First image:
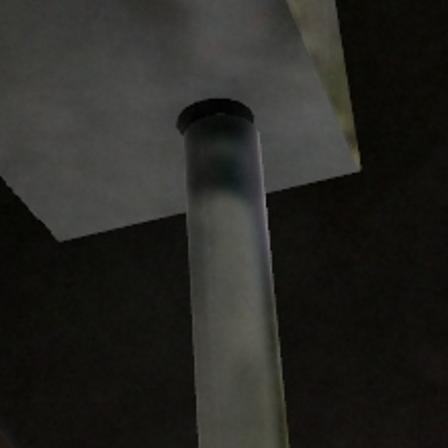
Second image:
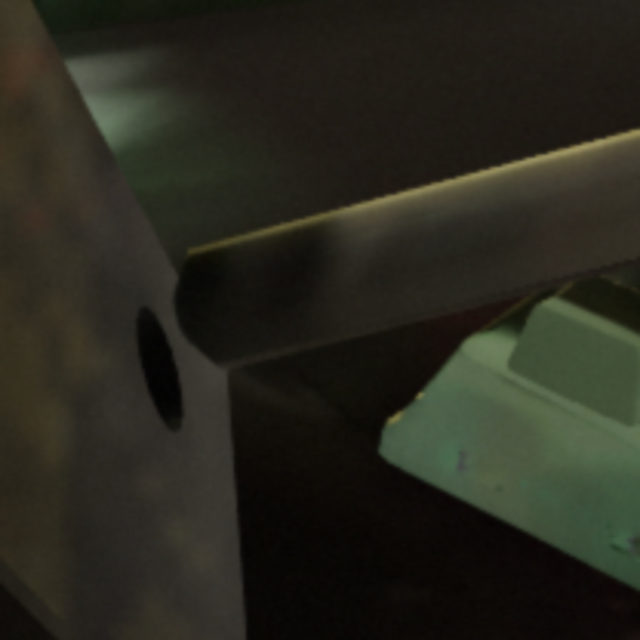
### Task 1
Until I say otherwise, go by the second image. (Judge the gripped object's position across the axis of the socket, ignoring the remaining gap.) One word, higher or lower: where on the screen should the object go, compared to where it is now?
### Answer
lower

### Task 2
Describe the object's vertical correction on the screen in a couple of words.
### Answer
Move it down

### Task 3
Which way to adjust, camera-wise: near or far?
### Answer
Far.

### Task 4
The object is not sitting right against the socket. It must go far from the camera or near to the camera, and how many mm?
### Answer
Far from the camera, by 1 mm.
